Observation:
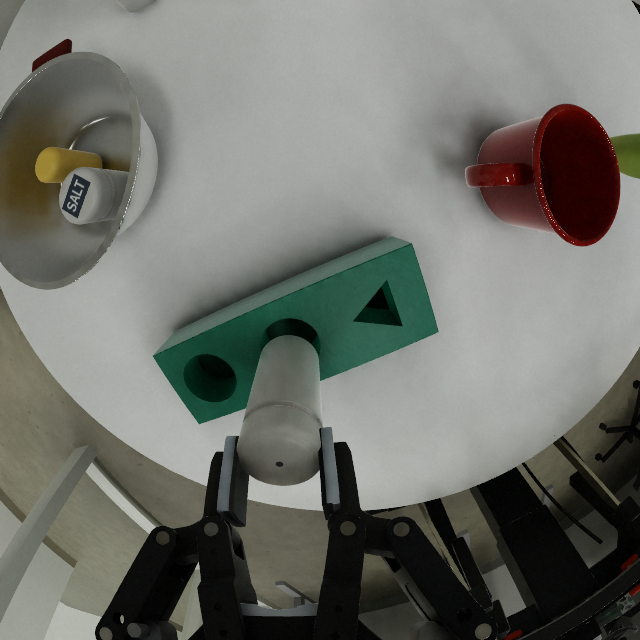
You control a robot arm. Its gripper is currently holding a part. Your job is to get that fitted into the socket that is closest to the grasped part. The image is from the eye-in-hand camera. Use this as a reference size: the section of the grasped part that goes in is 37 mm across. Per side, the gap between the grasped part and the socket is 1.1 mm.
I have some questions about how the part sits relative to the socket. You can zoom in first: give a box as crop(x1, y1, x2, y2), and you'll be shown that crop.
crop(140, 210, 390, 460)
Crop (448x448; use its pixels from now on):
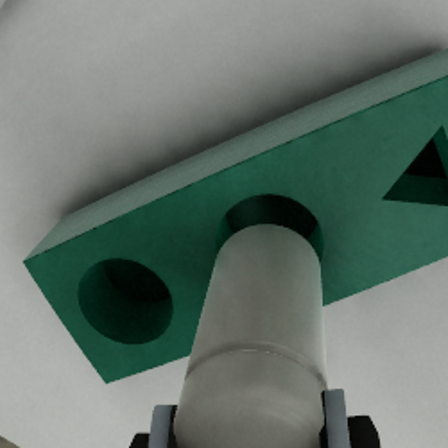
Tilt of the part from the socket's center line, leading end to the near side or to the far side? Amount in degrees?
near side, 2°
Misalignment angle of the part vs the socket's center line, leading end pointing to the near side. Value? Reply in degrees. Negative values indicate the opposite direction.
2
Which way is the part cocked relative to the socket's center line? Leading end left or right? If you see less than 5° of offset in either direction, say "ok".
ok
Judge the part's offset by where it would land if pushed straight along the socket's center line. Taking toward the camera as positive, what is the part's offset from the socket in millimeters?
-6 mm
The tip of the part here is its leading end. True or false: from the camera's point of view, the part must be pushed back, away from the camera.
False
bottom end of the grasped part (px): (268, 268)
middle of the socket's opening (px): (269, 245)
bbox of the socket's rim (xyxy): [215, 194, 323, 292]
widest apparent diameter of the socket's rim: 109 px
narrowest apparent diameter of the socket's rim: 98 px
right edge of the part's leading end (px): (318, 273)
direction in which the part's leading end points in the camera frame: [-0.03, -0.38, 0.92]
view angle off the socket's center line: 25°
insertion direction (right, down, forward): [-0.05, -0.35, 0.94]
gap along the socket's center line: 6 mm
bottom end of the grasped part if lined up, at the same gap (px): (268, 252)
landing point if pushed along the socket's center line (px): (268, 260)
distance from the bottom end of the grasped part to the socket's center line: 6 mm
